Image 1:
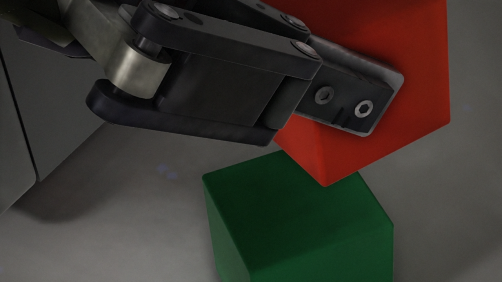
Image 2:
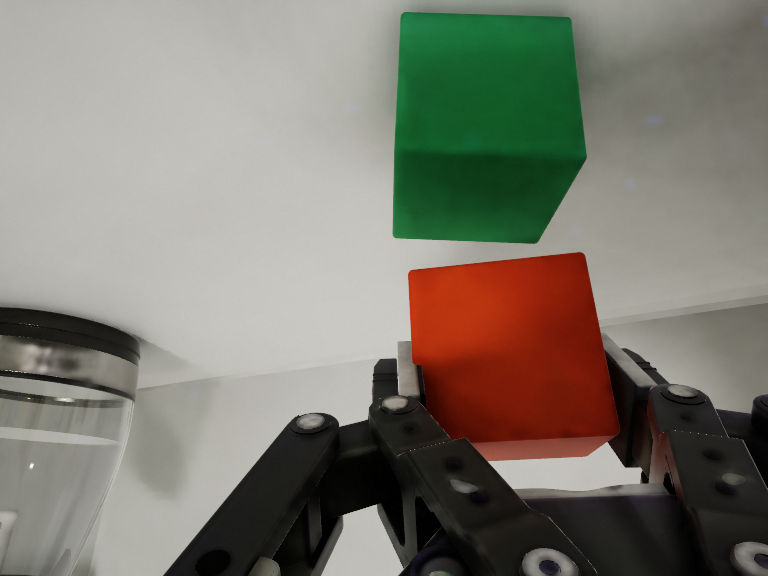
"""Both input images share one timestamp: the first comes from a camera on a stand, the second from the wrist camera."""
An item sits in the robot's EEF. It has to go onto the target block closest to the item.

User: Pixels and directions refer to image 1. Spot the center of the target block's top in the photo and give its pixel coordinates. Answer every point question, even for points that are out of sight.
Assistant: [294, 197]

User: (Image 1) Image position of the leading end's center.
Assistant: [345, 119]

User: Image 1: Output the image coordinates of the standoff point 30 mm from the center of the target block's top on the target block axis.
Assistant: [289, 129]

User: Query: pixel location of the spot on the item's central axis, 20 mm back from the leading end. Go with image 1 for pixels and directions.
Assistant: [339, 69]

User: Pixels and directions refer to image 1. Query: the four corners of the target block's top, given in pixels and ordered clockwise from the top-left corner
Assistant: [199, 173], [333, 131], [396, 224], [250, 273]

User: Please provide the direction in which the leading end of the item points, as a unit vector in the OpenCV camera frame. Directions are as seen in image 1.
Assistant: [0.14, 0.77, 0.62]

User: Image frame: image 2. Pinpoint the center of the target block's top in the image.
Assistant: [476, 205]

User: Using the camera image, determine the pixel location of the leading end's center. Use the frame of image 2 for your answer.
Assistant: [493, 292]

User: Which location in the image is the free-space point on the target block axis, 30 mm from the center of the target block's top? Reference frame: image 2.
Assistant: [477, 299]

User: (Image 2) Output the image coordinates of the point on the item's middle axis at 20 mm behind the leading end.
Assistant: [500, 352]

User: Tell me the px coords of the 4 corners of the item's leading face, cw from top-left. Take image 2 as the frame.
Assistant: [406, 268], [585, 249], [564, 312], [426, 325]

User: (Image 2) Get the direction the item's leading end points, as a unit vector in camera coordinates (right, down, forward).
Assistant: [-0.03, -0.91, 0.40]

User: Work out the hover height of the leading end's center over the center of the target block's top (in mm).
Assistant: 18.7 mm

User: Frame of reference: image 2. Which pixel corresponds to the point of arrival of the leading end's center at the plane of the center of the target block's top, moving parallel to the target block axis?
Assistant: [492, 241]

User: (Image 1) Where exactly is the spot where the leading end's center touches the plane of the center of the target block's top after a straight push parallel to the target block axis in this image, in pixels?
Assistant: [346, 160]

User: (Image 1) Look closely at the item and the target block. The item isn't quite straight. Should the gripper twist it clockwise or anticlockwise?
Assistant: clockwise

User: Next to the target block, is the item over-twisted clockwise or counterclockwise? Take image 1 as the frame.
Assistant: counterclockwise

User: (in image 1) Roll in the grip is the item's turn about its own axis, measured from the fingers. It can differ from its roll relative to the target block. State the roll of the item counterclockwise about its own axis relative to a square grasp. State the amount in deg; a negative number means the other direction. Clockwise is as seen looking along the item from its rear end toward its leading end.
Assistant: +8

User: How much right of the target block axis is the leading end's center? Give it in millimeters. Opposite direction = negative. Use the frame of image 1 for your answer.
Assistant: +18.0

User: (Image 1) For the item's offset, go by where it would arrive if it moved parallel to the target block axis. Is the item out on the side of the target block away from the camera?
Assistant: Yes

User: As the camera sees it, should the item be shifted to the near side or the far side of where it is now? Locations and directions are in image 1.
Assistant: the near side

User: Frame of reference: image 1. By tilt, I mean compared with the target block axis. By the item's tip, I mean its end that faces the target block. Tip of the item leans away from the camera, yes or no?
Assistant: No

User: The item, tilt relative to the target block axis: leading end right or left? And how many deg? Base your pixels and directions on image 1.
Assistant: right, 4 degrees

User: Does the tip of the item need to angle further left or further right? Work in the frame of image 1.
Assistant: Further left
